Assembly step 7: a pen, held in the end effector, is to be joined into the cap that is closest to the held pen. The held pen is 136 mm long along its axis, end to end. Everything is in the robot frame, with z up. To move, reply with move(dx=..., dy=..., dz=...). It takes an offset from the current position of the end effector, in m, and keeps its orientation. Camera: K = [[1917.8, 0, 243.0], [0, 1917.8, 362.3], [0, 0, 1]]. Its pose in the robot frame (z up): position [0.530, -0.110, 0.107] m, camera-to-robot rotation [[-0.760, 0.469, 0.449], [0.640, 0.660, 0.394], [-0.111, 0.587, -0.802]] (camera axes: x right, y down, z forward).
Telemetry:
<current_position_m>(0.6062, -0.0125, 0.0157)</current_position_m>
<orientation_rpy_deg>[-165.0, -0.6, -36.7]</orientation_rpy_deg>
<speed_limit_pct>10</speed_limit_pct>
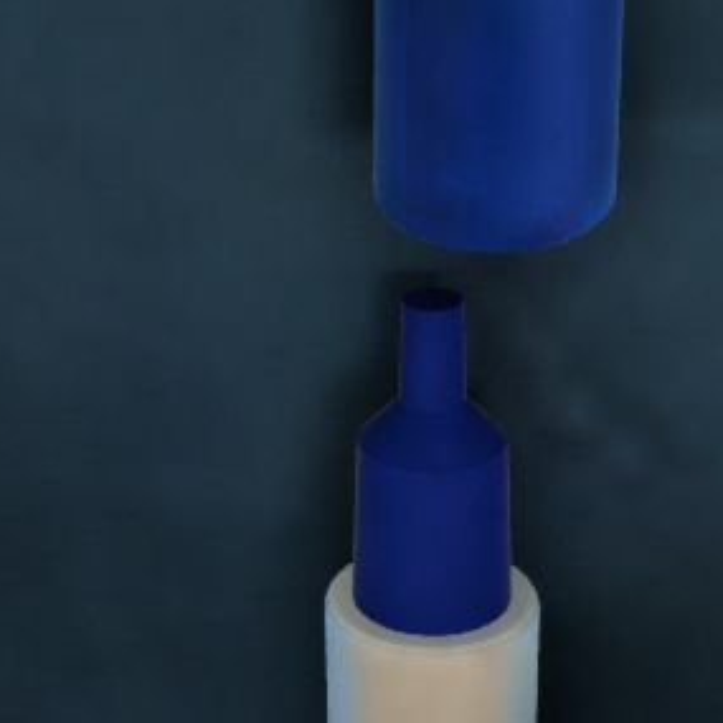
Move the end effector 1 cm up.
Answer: move(dx=0.0000, dy=0.0000, dz=0.0100)
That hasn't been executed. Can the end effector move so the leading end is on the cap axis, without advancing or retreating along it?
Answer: move(dx=-0.0030, dy=0.0022, dz=0.0043)
